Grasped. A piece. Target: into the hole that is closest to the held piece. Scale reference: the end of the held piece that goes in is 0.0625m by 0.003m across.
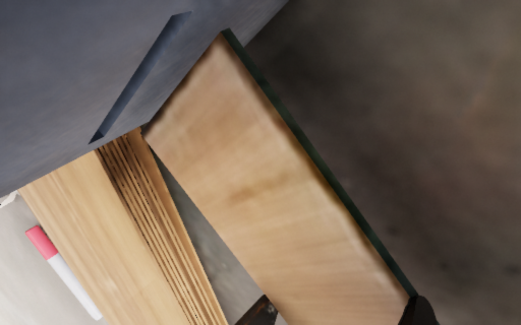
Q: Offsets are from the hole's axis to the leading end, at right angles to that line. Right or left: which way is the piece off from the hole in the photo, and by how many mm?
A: Right, 10 mm
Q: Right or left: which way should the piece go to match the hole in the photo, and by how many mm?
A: Left, 10 mm
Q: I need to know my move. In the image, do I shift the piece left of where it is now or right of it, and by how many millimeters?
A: Left of it, 10 mm
